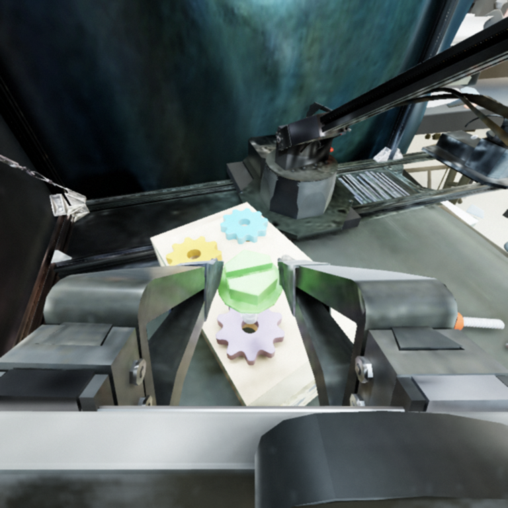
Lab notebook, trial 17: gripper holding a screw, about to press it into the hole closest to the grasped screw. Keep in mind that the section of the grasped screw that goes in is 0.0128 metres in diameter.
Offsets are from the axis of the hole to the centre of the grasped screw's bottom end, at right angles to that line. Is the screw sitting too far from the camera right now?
No
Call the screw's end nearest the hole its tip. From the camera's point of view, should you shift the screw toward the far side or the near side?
The far side
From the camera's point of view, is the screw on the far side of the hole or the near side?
The near side
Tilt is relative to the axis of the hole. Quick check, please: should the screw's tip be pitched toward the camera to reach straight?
Yes
